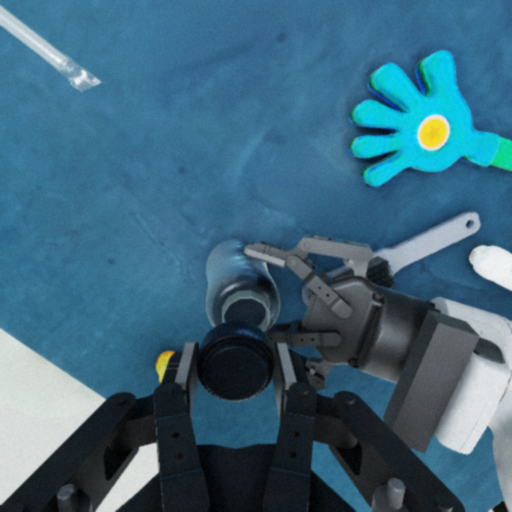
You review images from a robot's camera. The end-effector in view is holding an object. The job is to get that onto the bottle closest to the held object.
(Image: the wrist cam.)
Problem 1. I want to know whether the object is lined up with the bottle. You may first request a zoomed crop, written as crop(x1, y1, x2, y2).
crop(150, 230, 340, 420)
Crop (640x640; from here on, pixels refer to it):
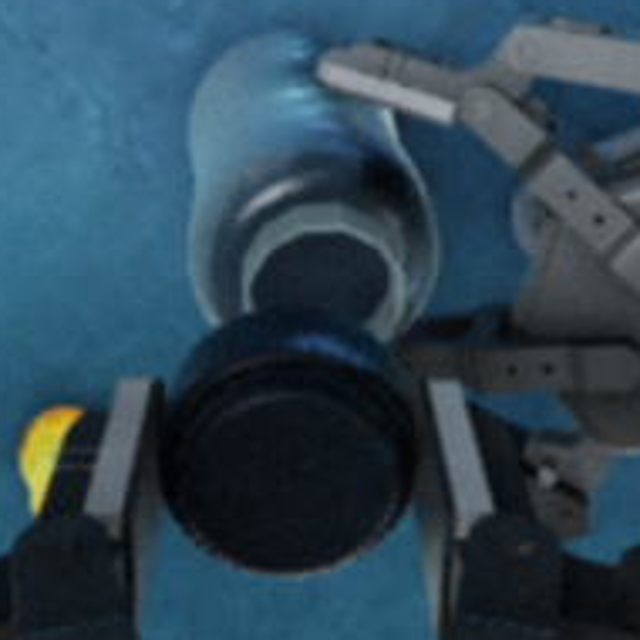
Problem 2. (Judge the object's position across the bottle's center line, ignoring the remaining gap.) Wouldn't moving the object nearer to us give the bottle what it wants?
No
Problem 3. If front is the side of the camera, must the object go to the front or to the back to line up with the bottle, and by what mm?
To the back, 9 mm.
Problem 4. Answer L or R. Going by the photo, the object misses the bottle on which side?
L
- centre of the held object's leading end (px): [289, 415]
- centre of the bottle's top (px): [323, 299]
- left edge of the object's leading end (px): [166, 430]
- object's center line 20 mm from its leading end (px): [288, 487]
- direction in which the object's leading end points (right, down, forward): [-0.05, -0.29, 0.96]
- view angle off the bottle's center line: 27 degrees
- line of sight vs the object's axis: 32 degrees
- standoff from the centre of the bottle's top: 57 mm
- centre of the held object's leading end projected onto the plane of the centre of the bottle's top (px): [274, 269]
